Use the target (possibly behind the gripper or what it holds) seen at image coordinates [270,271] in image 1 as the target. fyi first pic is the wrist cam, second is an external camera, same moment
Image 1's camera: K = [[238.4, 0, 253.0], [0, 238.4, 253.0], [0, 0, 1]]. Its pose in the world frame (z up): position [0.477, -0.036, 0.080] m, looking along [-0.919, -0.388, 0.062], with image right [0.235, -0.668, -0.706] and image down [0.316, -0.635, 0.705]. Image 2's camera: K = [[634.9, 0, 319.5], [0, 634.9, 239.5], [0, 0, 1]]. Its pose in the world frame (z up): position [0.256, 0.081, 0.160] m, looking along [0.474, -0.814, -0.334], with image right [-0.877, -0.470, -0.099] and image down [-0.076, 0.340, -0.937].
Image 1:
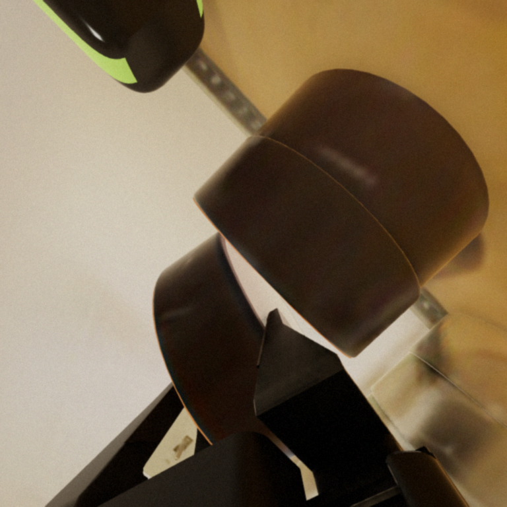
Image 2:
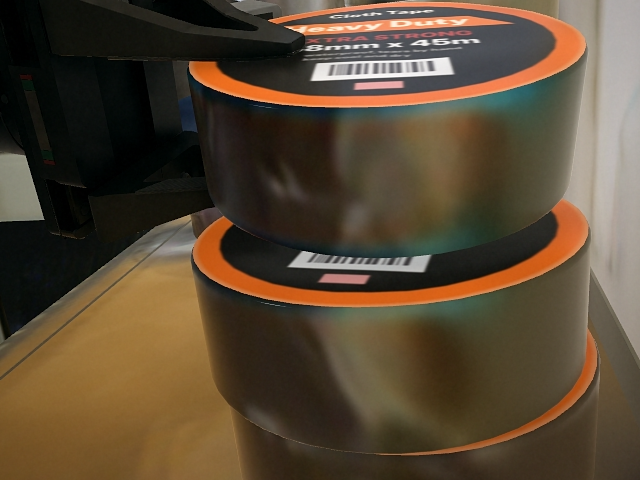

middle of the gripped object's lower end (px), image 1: [279, 312]
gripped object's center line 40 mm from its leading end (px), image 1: [230, 344]
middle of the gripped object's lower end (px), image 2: [383, 164]
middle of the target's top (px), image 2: [383, 222]
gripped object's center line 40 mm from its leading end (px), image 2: [379, 56]
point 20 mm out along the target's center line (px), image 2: [379, 166]
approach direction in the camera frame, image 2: [0.10, 0.94, 0.33]
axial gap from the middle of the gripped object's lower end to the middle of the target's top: 14.9 mm
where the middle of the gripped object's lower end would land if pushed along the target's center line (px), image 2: [385, 202]
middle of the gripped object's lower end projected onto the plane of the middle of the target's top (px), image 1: [296, 297]

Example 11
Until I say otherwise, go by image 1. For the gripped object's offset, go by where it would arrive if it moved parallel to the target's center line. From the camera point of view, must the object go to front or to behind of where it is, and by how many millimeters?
To front, 5.3 mm

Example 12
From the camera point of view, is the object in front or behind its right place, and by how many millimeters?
Behind, 5.3 mm

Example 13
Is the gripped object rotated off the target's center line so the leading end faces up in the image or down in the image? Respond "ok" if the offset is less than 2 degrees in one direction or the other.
down

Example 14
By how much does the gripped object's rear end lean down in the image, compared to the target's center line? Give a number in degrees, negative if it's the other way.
-11

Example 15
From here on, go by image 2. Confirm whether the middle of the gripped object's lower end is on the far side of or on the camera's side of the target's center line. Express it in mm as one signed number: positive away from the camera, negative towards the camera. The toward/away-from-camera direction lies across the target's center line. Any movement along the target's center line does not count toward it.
23.8

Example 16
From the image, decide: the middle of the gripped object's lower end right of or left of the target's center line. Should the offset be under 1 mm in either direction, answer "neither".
right

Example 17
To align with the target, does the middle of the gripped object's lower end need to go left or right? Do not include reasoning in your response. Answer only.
left
